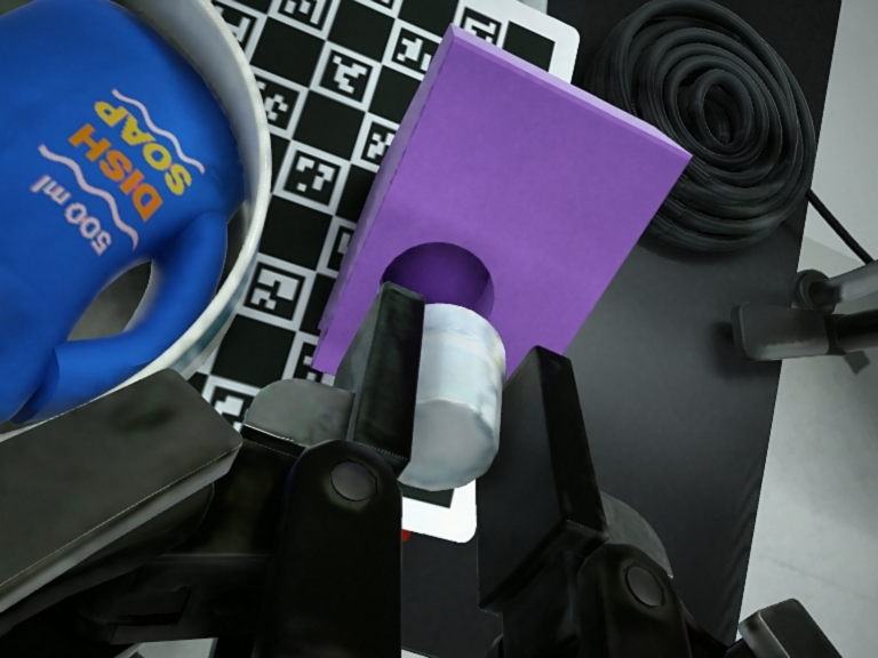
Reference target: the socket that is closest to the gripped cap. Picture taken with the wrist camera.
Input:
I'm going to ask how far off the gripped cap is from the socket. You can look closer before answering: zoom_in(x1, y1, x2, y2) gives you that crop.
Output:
zoom_in(270, 110, 630, 470)
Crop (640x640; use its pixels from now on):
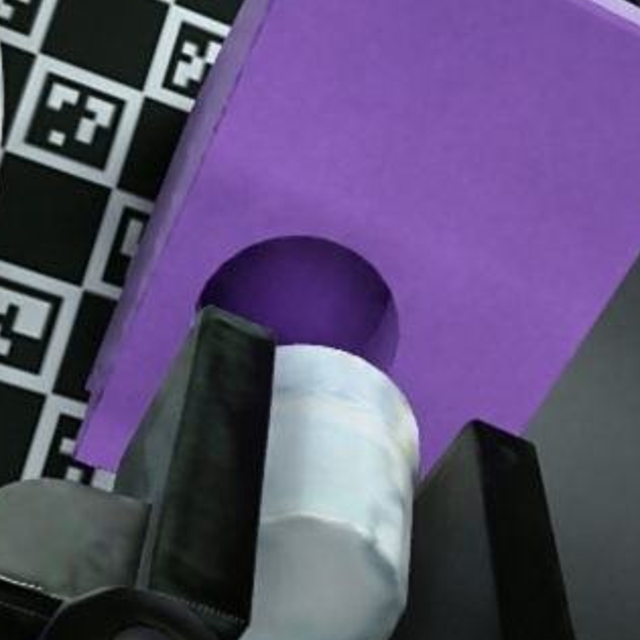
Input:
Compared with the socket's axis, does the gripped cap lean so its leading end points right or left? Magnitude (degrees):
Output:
Right, 0.8 degrees
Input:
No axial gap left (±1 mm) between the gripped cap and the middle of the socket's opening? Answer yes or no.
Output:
No
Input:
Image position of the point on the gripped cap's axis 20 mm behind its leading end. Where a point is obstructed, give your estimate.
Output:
(298, 571)
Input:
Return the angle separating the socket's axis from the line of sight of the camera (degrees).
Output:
27.0 degrees
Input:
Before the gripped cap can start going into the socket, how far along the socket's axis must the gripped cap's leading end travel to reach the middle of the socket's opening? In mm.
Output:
32.6 mm
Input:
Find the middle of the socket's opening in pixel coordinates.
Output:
(295, 334)
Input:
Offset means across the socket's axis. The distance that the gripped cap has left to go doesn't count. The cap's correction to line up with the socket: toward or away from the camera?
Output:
Away
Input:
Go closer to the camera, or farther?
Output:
Farther.
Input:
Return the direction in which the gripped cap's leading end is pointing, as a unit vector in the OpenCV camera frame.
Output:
[0.00, -0.51, 0.86]
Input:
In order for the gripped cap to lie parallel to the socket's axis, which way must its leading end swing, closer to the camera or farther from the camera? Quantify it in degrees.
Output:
Farther, 1.2 degrees
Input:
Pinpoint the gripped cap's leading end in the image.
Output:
(299, 446)
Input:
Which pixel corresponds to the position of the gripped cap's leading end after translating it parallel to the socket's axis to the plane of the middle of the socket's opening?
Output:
(296, 310)
